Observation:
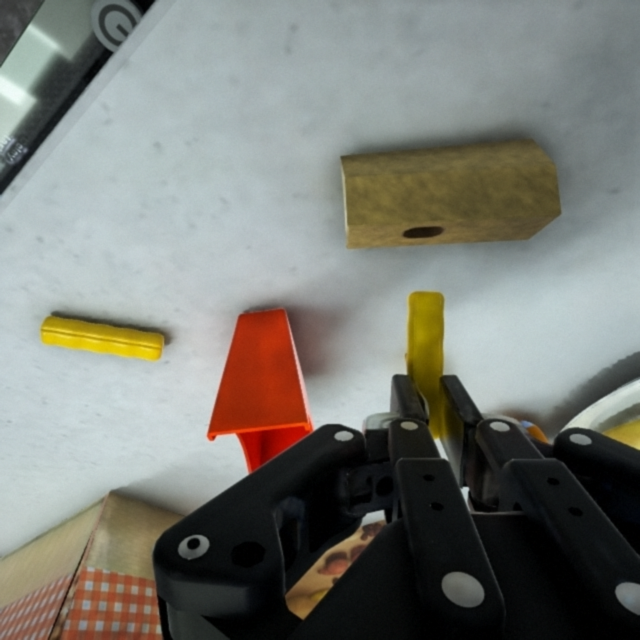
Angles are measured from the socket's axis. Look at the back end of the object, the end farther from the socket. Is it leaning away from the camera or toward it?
Away
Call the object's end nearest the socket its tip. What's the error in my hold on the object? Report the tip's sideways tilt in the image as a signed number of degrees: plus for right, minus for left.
5°
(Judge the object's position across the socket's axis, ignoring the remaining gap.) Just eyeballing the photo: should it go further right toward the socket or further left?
It should go further right.
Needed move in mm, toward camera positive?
8.4 mm
